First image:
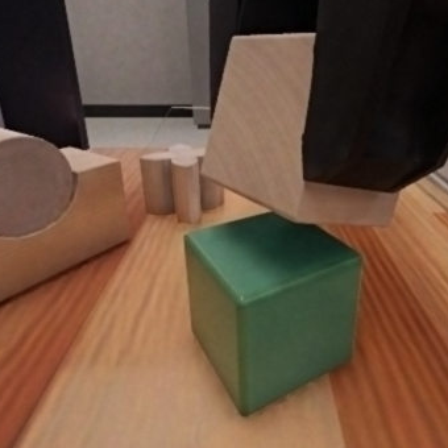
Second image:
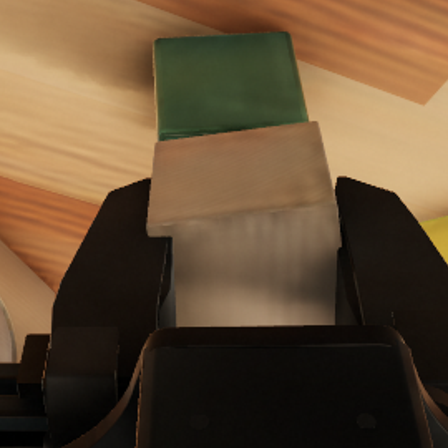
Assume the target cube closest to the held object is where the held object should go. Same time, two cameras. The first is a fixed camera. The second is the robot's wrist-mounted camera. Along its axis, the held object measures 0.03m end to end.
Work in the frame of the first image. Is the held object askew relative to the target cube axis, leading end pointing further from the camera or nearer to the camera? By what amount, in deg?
14.3° nearer
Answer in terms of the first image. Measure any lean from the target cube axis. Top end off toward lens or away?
away
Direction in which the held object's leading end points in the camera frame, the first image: [-0.25, 0.96, 0.12]
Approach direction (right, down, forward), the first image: [-0.01, 0.93, 0.36]
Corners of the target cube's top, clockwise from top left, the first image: (180, 231), (289, 204), (367, 254), (237, 302)
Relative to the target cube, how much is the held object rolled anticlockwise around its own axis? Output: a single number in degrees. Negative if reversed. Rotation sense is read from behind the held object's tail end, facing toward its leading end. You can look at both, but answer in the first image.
8.0
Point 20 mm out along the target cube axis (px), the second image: (243, 263)
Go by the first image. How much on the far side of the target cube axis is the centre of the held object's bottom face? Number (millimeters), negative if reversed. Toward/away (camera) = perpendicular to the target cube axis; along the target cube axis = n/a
1.5
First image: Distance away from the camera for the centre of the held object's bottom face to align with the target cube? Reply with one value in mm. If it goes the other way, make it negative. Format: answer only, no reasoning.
-1.5
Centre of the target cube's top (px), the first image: (269, 242)
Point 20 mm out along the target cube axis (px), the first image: (269, 152)
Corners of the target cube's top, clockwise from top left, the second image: (158, 133), (312, 125), (301, 225), (162, 232)
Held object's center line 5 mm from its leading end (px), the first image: (299, 179)
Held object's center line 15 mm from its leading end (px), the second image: (249, 241)
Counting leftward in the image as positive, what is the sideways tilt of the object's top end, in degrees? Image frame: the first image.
-13.6°
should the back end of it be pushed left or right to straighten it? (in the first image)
left
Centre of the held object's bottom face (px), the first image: (293, 202)
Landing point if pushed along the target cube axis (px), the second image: (241, 164)
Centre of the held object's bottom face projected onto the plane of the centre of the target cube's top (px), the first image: (292, 239)
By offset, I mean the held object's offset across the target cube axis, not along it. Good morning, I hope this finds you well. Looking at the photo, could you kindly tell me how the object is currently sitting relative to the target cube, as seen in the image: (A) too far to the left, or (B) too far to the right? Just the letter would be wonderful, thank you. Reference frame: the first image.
B
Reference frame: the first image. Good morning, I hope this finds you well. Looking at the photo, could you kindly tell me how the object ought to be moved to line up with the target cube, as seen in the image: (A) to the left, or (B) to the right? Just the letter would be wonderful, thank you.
A
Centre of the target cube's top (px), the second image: (233, 181)
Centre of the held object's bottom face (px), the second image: (246, 198)
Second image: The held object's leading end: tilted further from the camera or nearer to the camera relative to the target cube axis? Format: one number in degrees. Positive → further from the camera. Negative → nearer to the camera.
19.5
